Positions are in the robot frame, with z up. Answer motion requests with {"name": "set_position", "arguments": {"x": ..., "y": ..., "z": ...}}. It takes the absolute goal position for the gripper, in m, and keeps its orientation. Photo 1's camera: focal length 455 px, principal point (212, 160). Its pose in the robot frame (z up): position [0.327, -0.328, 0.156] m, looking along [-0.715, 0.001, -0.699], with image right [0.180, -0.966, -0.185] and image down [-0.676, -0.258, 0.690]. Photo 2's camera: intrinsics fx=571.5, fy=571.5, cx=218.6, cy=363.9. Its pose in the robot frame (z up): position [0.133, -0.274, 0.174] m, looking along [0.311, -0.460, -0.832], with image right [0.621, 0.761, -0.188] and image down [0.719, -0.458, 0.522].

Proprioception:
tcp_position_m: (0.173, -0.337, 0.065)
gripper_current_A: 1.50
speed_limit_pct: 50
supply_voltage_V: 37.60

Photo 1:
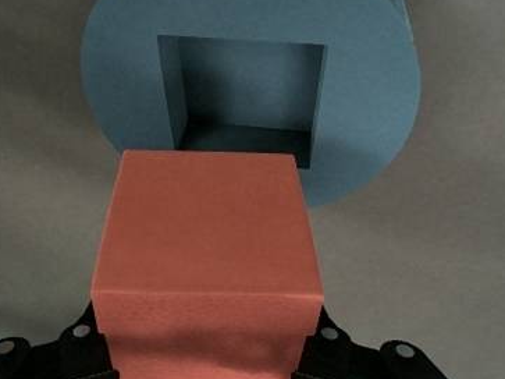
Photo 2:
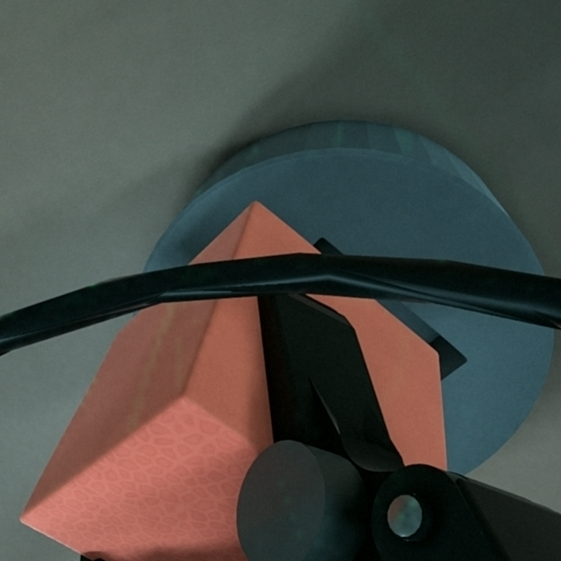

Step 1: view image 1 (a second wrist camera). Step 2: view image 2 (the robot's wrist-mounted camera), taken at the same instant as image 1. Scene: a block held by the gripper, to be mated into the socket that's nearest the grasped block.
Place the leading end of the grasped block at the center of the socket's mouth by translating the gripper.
{"name": "set_position", "arguments": {"x": 0.202, "y": -0.339, "z": 0.033}}
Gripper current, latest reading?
1.50 A
